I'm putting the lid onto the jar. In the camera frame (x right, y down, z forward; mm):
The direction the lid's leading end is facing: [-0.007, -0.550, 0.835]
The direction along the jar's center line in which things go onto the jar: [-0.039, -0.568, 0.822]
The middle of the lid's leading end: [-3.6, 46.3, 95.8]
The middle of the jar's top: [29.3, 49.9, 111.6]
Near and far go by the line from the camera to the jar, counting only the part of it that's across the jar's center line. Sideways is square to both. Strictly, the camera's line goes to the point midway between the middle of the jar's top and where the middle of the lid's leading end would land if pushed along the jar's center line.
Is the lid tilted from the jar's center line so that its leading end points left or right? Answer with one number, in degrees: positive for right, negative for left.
2
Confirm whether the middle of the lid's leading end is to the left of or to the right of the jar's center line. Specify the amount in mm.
left, 31.1 mm
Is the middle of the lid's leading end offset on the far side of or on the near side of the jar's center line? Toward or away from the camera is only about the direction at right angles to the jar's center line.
near side
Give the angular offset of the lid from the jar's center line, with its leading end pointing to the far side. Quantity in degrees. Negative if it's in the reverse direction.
1
